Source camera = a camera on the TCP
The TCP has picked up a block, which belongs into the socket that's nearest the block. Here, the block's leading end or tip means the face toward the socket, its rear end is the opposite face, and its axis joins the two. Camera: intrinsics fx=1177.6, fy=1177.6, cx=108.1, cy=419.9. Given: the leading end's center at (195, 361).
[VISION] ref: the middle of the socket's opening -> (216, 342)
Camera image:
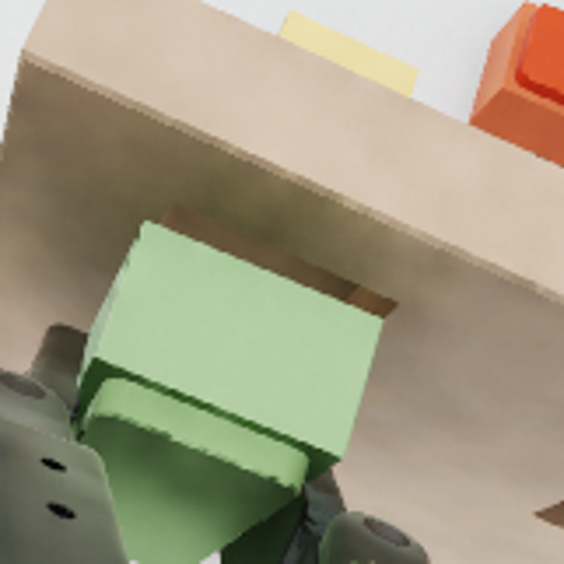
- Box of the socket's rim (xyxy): [83, 200, 400, 442]
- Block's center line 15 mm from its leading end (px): (163, 452)
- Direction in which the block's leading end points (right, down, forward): [0.32, -0.88, 0.35]
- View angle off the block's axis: 65°
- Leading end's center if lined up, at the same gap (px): (198, 390)
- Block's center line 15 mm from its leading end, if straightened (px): (160, 451)
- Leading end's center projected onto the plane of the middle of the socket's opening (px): (214, 310)
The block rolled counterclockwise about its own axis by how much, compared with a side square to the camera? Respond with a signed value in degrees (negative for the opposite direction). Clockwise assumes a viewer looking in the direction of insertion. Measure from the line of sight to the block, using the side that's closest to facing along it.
-8
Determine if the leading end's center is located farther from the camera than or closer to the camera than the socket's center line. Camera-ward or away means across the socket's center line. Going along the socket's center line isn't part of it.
Closer
